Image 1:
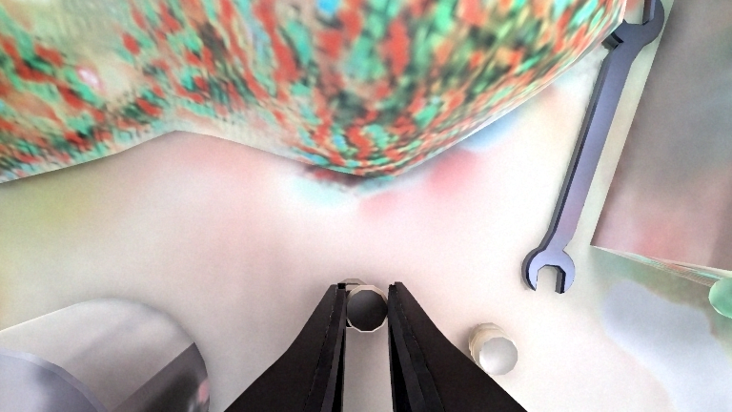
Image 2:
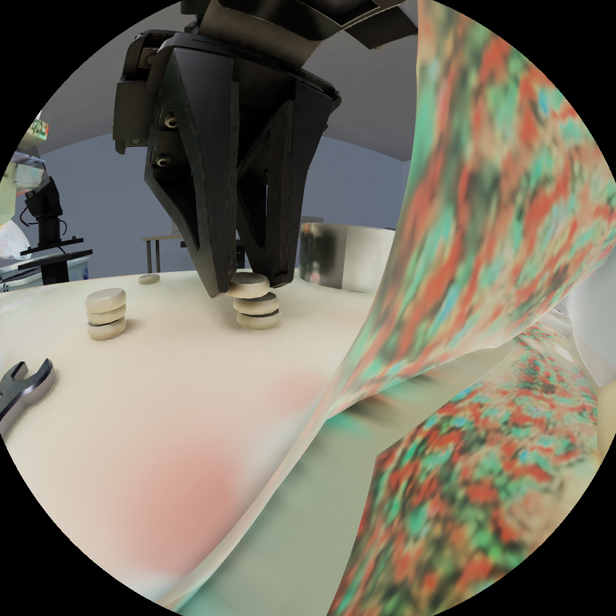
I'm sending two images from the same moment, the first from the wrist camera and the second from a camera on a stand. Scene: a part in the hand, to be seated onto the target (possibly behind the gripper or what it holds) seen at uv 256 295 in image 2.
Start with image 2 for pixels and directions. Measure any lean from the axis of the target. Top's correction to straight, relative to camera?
4° away from the camera.

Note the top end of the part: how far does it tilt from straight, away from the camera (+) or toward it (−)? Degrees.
-4°

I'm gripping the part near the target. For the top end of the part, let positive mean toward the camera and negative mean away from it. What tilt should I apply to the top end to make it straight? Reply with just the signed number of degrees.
-4

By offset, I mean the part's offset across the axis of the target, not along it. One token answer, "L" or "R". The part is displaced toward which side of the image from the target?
L

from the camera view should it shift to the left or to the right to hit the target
to the right

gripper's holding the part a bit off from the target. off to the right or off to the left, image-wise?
to the left

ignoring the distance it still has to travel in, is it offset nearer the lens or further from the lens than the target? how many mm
nearer the lens, 3.9 mm

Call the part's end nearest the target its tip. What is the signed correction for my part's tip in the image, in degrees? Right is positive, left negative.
2°
